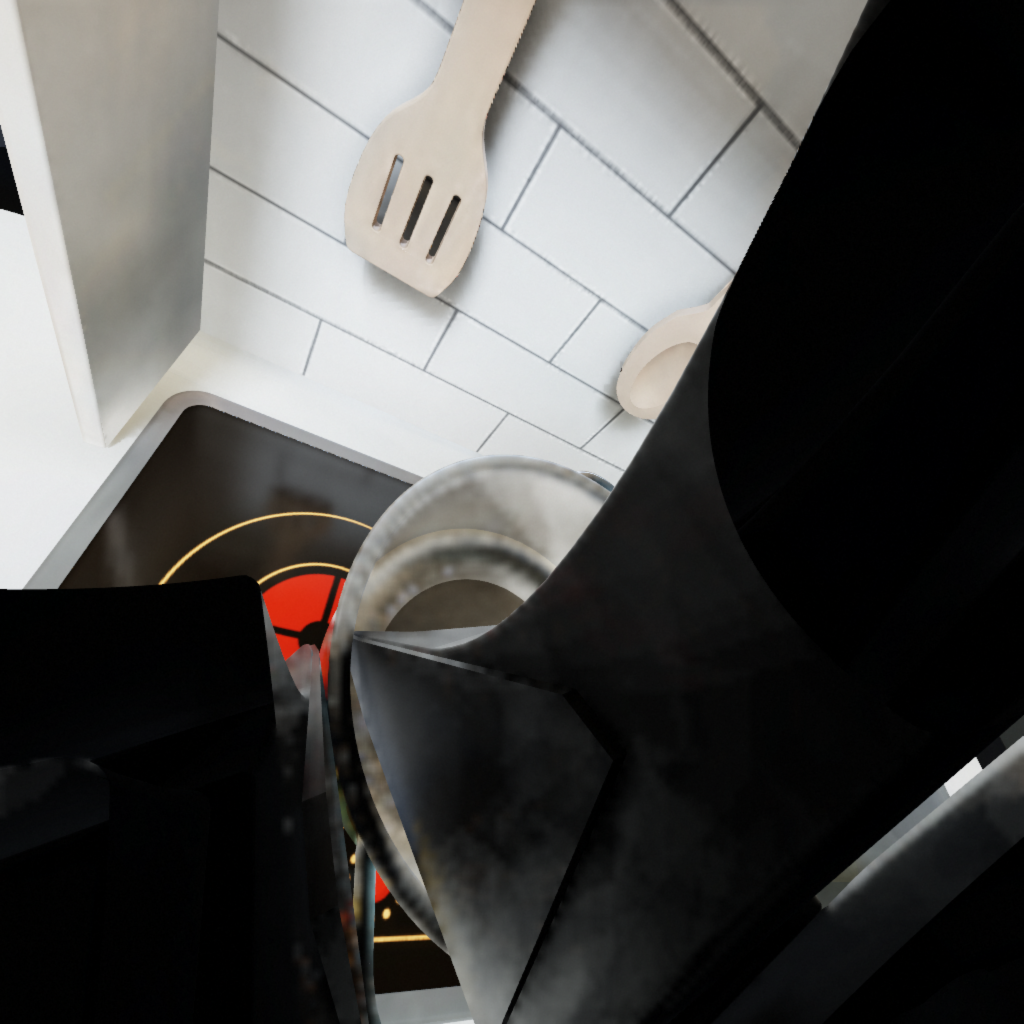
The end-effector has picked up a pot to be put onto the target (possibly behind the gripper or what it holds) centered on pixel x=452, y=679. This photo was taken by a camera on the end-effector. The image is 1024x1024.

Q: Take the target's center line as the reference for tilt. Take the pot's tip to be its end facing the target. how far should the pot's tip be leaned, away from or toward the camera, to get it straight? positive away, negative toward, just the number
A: -2°
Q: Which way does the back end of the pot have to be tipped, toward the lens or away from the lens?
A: Away from the lens
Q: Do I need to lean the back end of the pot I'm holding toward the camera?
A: No.
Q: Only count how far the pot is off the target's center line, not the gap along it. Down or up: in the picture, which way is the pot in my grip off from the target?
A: down
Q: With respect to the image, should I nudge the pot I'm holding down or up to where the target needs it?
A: up
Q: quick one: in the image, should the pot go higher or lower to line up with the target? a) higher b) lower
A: a
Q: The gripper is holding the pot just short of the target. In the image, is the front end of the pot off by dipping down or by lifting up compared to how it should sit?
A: up
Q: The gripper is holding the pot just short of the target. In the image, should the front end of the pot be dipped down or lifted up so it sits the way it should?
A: down
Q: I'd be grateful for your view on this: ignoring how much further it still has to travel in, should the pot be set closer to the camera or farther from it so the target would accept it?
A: farther
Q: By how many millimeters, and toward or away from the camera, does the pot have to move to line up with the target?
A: 9.8 mm away from the camera.
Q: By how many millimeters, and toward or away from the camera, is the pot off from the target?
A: 9.8 mm toward the camera.
